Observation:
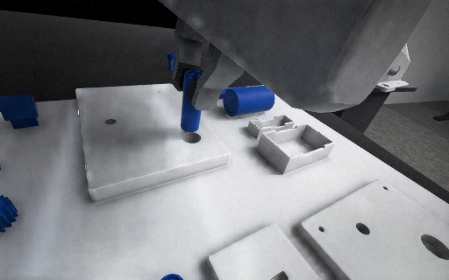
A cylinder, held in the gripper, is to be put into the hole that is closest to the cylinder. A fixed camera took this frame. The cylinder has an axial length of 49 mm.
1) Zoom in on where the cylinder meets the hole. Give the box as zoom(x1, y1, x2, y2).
zoom(120, 50, 230, 160)
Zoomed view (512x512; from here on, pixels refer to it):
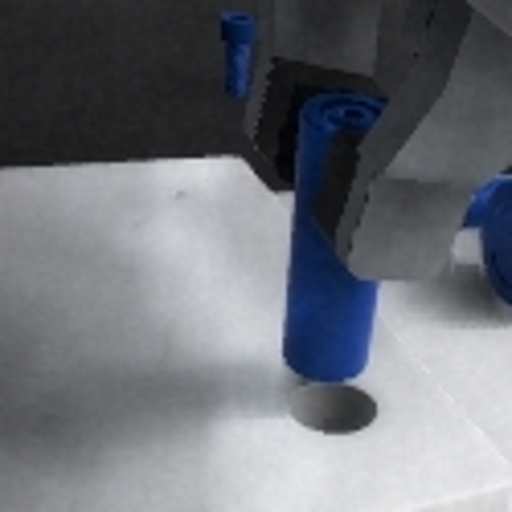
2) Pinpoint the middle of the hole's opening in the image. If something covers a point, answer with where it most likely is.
[332, 406]
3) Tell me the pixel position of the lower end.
[325, 357]
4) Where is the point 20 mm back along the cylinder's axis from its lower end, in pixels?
[335, 269]
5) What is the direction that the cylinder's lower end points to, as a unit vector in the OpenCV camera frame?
[-0.19, 0.74, 0.65]
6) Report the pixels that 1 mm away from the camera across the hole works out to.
3.0
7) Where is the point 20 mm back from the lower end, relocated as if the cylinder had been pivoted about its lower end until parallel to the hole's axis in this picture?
[333, 263]
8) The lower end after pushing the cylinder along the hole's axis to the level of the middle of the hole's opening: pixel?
[322, 393]
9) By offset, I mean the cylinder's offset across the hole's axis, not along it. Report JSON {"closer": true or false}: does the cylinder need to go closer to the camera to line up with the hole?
{"closer": true}
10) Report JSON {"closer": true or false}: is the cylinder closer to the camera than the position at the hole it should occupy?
{"closer": false}
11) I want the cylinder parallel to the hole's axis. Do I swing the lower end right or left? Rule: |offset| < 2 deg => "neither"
neither
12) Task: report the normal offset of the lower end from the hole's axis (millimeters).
4.6
